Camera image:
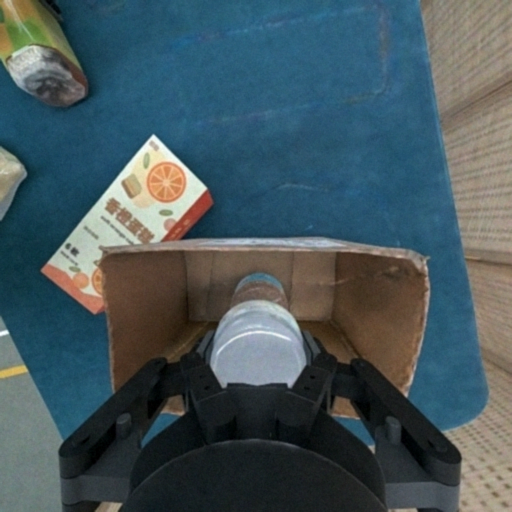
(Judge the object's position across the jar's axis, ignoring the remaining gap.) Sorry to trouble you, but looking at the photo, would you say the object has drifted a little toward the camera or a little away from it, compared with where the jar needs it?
toward
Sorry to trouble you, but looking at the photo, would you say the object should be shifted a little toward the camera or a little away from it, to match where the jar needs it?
away
